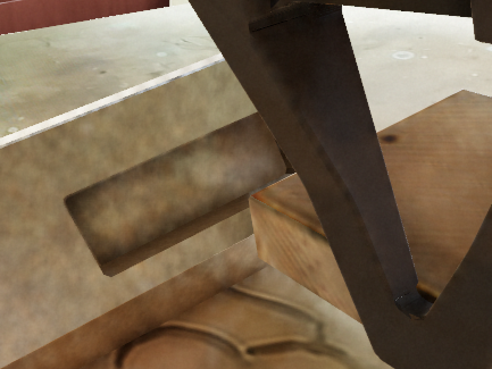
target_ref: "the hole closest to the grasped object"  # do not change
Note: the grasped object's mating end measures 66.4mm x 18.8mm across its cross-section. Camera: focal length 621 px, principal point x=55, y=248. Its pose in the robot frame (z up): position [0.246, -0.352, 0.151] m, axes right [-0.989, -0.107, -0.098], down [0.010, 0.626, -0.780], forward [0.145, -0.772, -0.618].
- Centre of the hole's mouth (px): x=202, y=183
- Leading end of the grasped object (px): x=362, y=170
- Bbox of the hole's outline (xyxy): [63, 100, 317, 275]
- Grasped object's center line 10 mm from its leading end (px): x=403, y=188
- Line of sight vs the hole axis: 37.3 degrees
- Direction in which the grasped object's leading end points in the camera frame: [-0.49, -0.47, 0.74]
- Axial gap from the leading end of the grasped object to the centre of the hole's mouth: 18.5 mm
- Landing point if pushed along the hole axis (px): x=298, y=172
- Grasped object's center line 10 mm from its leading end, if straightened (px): x=404, y=169
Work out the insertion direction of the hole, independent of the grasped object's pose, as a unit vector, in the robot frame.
[0.53, -0.71, -0.45]
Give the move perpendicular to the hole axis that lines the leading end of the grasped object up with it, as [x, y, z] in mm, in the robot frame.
[24.2, 13.9, 6.5]
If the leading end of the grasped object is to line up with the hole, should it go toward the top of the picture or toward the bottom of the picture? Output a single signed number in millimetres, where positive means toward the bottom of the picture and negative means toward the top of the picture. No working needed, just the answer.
+2.2
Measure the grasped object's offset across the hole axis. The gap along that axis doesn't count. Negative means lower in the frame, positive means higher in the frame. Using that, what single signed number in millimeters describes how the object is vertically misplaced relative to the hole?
+2.2 mm
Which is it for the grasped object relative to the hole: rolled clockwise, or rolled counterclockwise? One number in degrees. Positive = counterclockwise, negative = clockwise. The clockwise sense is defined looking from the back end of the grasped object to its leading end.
+1.1
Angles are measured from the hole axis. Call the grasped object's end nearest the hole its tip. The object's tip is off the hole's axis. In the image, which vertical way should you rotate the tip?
Down
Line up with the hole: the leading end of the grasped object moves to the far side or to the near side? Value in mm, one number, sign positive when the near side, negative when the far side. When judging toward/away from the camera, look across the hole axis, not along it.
+28.5
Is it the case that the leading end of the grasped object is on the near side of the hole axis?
No
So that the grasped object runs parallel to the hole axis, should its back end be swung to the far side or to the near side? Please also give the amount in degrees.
7.4 degrees to the near side
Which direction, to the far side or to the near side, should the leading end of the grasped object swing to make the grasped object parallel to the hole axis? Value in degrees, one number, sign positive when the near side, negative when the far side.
-7.4
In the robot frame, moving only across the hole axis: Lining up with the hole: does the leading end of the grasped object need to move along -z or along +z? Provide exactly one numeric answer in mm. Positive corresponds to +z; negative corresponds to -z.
+6.5
